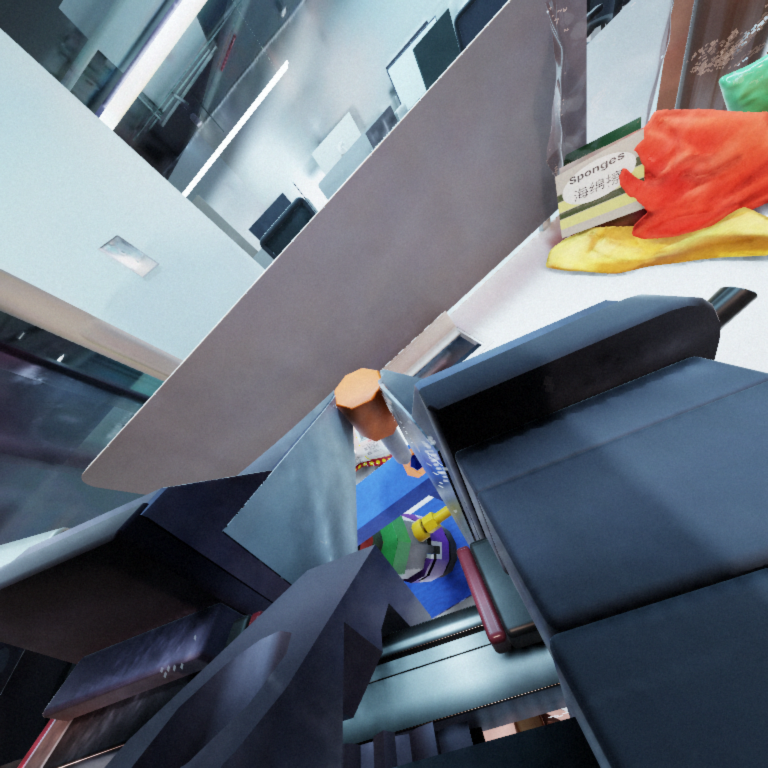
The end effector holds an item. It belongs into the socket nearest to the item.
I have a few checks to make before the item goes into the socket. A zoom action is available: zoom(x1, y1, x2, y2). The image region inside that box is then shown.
zoom(330, 400, 450, 520)
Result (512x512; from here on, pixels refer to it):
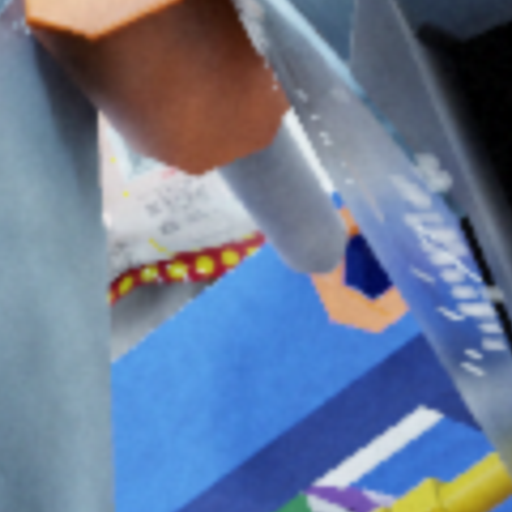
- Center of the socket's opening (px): (370, 258)
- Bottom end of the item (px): (322, 253)
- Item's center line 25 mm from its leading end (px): (267, 171)
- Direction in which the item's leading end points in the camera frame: [0.33, 0.64, 0.70]
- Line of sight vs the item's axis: 27 degrees
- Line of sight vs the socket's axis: 33 degrees
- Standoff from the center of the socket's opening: 25 mm
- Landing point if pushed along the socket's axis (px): (405, 301)

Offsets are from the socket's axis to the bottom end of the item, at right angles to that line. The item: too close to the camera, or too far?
Too close

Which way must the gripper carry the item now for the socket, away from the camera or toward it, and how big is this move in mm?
Away from the camera, 9 mm.

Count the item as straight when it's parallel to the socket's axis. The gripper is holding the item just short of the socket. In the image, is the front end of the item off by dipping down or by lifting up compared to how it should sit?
down

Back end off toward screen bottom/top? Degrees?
Toward screen top, 12°

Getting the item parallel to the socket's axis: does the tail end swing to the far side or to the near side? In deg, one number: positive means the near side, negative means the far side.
-11

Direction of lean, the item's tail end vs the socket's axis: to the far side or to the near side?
Near side
